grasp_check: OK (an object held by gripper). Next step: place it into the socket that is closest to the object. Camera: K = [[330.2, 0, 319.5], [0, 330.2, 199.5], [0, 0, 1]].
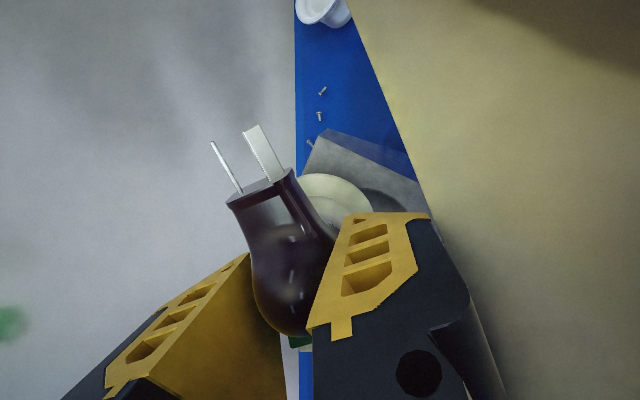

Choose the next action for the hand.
Swing the object's tail end 5° left, pivoting on its leading end. Shift the object 1.92 cm right and 0.24 cm to the far side. Then push it straight in.
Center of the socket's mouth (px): (360, 239)
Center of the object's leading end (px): (320, 225)
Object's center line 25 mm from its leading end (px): (312, 254)
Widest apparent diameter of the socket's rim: 110 px
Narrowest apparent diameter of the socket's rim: 97 px
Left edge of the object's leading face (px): (267, 209)
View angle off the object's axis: 27°
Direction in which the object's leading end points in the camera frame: [0.12, -0.38, 0.92]
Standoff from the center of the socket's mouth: 0.44 cm
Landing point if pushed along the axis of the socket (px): (322, 221)
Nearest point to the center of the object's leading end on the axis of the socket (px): (359, 243)
